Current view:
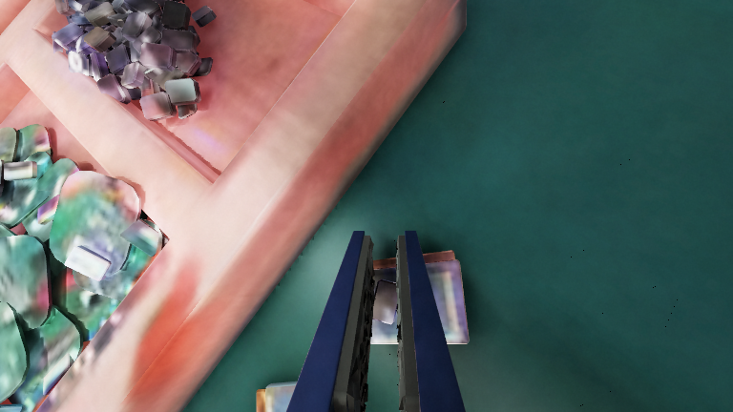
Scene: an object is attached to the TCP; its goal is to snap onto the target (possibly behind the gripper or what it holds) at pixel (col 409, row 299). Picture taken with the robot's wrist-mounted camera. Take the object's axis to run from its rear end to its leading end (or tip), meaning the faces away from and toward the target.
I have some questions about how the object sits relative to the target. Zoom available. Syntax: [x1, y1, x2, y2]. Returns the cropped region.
[220, 112, 520, 412]
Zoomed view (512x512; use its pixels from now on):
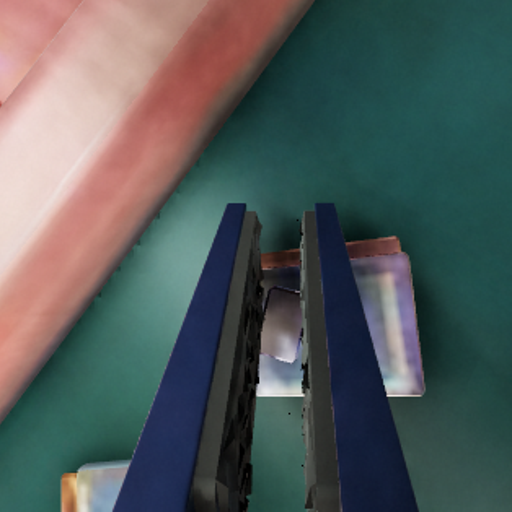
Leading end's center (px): (282, 321)
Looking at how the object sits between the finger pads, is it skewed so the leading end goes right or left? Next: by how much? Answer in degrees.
Unclear from this view: probably between 24° left and 5° right. A closer look or another angle would help.
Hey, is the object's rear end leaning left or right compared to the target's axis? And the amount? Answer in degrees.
Unclear from this view: probably between 14° left and 15° right. A closer look or another angle would help.
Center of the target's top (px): (322, 319)
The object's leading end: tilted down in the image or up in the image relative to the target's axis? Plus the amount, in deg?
Unclear from this view: somewhere between 24° up and 4° down. I'd look again from closer, or from another side.
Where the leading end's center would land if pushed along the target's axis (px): (285, 320)
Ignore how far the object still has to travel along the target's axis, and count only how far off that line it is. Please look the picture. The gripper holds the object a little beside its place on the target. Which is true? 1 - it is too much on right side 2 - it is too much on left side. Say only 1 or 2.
2
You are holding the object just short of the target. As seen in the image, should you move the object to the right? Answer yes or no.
Yes
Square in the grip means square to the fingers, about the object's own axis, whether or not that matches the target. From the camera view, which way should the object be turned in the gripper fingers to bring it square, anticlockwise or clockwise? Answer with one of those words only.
anticlockwise
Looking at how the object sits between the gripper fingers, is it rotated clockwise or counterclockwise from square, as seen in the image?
Clockwise
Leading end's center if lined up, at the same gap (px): (320, 321)
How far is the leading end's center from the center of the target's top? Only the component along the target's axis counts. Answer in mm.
Unclear when looking along the axis: probably 0 to 10 mm. A side view would help.
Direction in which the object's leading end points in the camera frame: [0.10, 0.17, 0.98]
